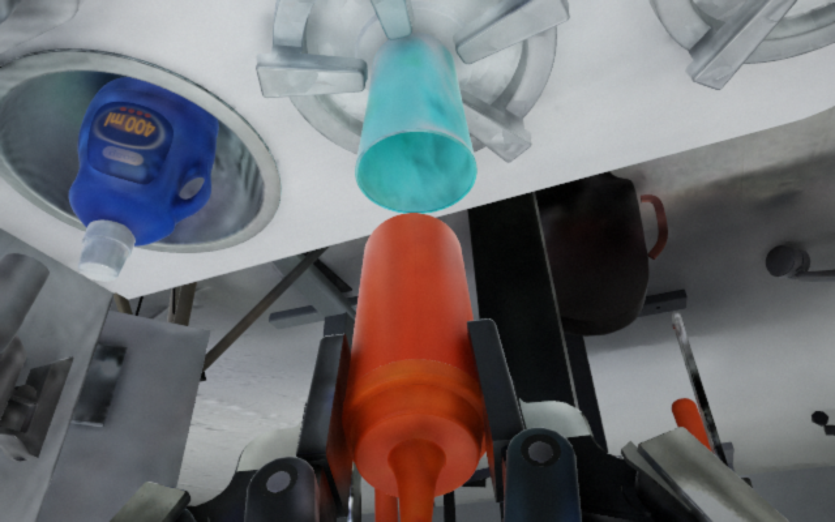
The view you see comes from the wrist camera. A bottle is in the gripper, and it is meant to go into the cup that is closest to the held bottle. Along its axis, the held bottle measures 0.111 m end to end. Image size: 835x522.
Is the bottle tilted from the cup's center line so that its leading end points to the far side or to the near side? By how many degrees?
Far side, 26°
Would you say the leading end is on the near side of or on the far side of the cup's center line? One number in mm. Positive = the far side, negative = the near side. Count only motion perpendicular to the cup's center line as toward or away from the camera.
5.0
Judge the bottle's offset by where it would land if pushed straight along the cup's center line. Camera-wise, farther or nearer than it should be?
Farther
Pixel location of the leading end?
(412, 255)
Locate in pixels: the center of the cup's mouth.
(416, 175)
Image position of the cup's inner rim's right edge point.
(474, 174)
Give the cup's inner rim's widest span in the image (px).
116 px
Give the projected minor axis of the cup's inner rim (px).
80 px
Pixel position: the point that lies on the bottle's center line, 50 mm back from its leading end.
(415, 339)
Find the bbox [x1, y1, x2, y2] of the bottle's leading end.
[364, 211, 461, 295]
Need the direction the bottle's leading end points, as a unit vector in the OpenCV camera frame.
[-0.02, -0.49, 0.87]
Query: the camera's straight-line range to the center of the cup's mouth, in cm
21.6 cm
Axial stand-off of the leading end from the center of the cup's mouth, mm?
35.2 mm
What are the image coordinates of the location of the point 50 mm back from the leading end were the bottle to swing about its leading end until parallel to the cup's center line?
(415, 385)
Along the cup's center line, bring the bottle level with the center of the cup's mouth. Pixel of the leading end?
(411, 184)
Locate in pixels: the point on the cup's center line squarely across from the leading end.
(418, 247)
